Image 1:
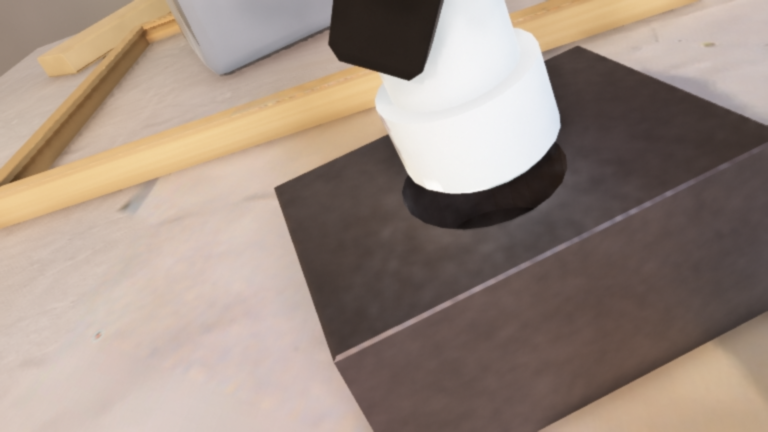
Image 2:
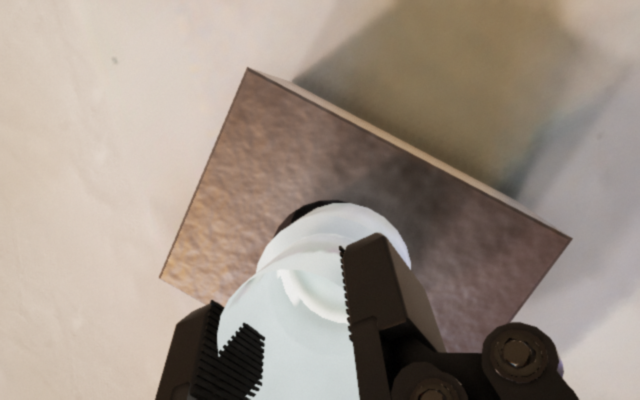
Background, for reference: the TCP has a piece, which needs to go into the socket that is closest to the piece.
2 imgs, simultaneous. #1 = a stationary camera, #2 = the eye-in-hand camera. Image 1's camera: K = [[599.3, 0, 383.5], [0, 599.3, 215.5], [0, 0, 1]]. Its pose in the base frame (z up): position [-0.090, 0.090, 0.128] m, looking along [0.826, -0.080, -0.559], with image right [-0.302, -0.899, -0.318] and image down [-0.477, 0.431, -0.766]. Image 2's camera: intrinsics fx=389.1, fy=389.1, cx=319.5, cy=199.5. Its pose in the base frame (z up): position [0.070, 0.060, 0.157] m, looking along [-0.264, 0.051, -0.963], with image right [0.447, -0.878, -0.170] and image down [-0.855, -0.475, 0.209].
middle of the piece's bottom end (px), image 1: (482, 146)
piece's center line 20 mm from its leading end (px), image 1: (454, 73)

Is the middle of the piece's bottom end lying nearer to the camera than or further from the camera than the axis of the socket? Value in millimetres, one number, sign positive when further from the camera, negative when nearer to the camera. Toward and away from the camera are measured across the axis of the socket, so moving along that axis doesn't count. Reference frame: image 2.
-2.8

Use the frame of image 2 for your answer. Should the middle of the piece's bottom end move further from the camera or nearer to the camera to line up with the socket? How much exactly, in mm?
2.8 mm further
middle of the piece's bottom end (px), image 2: (344, 267)

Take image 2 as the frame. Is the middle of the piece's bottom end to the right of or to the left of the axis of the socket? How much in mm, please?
3.8 mm right

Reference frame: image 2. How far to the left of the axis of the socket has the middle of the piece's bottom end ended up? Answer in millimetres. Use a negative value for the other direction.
-3.8
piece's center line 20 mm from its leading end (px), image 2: (327, 296)
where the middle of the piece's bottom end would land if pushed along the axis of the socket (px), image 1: (486, 162)

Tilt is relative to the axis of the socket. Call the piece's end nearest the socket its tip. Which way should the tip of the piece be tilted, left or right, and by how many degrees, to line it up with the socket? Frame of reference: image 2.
Left, 5 degrees

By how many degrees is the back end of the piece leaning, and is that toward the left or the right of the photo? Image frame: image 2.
5°, toward the left.
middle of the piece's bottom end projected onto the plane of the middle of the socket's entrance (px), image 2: (345, 261)
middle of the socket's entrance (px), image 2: (331, 265)
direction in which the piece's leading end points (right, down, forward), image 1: [0.40, 0.72, 0.57]
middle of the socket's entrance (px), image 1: (480, 174)
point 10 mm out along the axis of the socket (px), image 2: (325, 279)
